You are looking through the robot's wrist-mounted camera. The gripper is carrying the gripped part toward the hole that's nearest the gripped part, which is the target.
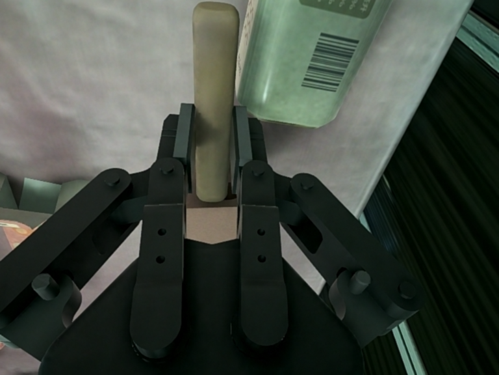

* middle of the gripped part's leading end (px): (211, 194)
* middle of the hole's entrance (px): (226, 191)
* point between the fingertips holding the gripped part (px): (213, 129)
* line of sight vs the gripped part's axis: 42°
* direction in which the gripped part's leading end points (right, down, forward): [-0.10, 0.69, 0.72]
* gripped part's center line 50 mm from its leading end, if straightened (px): (200, 124)
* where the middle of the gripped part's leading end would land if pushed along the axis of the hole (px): (212, 195)
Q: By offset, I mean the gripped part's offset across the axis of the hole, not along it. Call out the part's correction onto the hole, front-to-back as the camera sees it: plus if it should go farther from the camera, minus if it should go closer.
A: +2 mm
